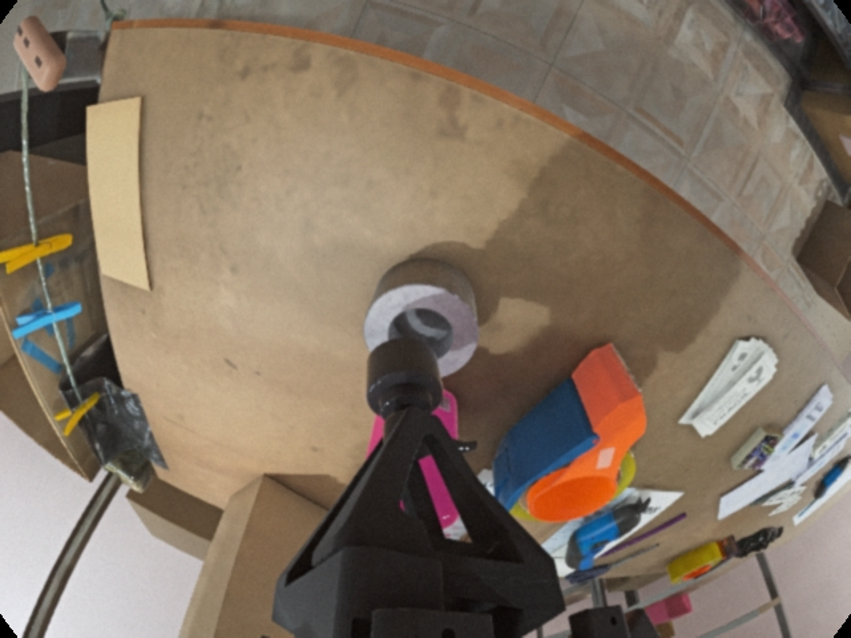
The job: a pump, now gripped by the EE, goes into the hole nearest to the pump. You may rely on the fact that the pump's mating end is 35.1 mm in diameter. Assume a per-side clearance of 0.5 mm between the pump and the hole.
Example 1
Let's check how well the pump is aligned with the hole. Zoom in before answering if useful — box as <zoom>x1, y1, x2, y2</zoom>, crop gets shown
<zoom>330, 280, 490, 440</zoom>
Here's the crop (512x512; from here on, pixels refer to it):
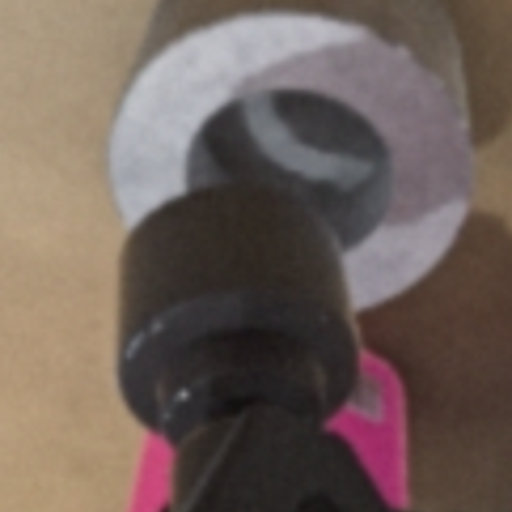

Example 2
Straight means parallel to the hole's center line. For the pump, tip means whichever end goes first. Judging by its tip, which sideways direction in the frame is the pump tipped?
Left

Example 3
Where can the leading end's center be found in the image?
(230,273)

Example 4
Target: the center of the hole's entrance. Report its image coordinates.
(288,180)

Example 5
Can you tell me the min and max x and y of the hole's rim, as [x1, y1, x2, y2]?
[184, 88, 394, 263]

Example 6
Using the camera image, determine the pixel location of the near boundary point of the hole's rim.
(302,89)

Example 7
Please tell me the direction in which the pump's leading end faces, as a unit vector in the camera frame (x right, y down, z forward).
[-0.11, -0.59, 0.80]

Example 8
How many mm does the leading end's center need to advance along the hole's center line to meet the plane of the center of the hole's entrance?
24.0 mm

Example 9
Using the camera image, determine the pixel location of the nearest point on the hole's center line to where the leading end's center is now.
(278,269)

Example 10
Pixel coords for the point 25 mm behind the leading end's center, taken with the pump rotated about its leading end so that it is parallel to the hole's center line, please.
(211,387)

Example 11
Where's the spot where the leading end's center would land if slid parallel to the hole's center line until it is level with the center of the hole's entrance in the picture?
(245,184)
